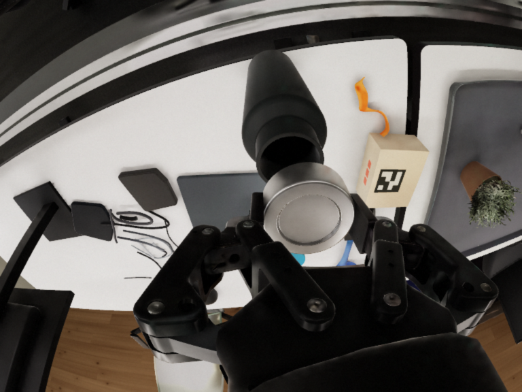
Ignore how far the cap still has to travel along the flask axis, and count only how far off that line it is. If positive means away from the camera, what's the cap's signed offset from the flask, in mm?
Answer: +12 mm
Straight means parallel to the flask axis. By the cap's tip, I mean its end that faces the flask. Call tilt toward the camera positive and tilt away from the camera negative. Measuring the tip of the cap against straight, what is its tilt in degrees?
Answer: -7°
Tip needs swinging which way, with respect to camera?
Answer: Toward the camera.
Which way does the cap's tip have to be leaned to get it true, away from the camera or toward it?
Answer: Toward
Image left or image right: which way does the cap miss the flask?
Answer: Image right
